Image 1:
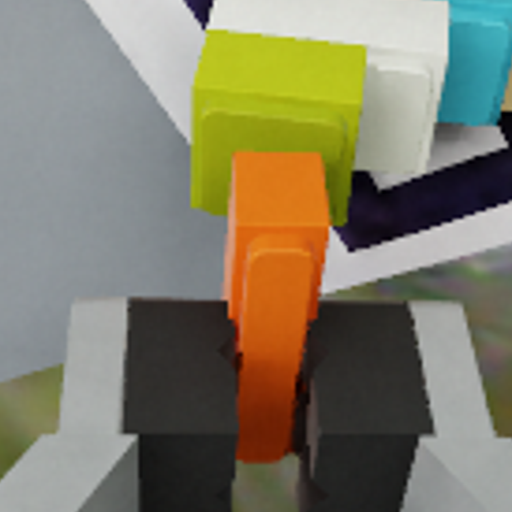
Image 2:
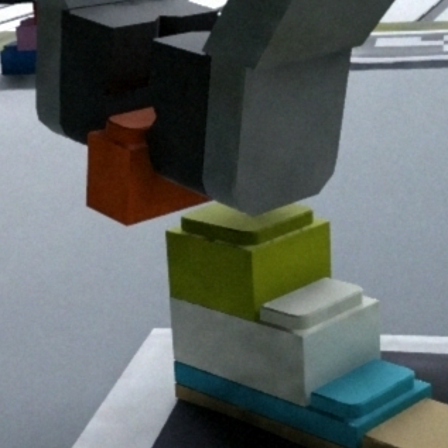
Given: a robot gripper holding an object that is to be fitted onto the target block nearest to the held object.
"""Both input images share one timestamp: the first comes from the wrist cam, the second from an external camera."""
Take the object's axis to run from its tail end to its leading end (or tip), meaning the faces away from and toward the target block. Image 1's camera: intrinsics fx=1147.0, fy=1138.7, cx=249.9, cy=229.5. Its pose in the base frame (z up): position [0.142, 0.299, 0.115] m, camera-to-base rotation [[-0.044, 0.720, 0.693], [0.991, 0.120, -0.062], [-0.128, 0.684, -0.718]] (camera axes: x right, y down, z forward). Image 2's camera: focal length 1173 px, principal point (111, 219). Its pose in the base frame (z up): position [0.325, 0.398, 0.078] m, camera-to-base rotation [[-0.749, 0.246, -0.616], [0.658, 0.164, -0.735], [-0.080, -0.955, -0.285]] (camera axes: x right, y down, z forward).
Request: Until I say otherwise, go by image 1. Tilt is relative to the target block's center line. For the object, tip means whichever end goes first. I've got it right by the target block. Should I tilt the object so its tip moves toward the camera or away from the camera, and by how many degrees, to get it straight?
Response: Tip toward the camera, 2°
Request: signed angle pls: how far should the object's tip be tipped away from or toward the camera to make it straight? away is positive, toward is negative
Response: -2°
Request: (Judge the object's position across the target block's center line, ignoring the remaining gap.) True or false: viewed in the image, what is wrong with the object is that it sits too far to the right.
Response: True
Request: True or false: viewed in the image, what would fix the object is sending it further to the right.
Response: False
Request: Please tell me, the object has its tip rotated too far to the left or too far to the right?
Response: Too far to the left.
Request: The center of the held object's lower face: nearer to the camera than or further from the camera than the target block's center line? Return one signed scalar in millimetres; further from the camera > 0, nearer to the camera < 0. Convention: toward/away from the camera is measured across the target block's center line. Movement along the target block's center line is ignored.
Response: 8.9
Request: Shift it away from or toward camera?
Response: Toward
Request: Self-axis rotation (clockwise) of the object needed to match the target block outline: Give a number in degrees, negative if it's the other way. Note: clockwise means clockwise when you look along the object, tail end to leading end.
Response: -1
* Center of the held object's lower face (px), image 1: (264, 277)
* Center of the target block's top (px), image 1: (269, 172)
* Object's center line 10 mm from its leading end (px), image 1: (268, 355)
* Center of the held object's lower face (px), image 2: (200, 189)
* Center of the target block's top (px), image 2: (246, 211)
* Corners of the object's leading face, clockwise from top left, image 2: (84, 206), (263, 156), (305, 173), (126, 227)
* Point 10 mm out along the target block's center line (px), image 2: (242, 139)
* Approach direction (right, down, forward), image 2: [0.08, 0.96, 0.28]
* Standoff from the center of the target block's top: 5.4 mm
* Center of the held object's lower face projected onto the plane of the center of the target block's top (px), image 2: (202, 229)
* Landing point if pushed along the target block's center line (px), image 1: (270, 239)
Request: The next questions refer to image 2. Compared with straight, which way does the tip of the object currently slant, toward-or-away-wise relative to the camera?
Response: Away from the camera
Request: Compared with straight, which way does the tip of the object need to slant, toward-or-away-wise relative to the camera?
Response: Toward the camera
